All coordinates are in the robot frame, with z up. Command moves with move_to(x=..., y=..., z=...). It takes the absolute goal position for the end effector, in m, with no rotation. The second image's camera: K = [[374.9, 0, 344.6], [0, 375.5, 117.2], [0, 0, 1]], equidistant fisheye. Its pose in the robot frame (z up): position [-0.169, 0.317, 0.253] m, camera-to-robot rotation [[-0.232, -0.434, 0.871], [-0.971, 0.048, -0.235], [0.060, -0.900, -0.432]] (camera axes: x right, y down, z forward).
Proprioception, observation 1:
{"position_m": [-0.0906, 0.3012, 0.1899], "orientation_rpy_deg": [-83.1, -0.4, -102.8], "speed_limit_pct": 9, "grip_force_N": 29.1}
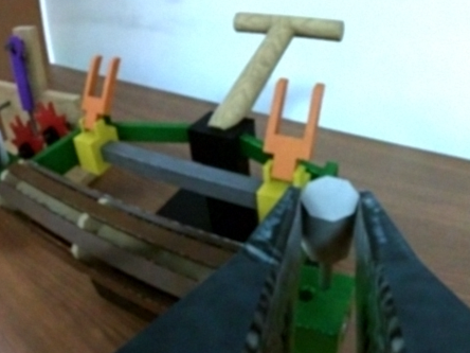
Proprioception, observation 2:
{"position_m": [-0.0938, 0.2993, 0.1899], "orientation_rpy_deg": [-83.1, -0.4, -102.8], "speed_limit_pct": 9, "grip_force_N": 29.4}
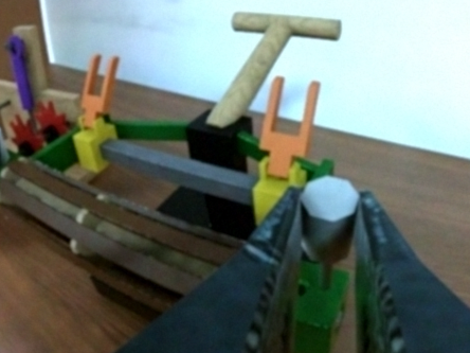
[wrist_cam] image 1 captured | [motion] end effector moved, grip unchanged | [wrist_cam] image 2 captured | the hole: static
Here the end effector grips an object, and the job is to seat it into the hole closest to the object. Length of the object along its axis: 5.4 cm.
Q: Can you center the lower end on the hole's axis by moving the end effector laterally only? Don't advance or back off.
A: move_to(x=-0.0895, y=0.3080, z=0.1899)
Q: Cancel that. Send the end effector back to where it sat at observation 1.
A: move_to(x=-0.0906, y=0.3012, z=0.1899)
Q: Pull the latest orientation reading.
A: [-83.1, -0.4, -102.8]
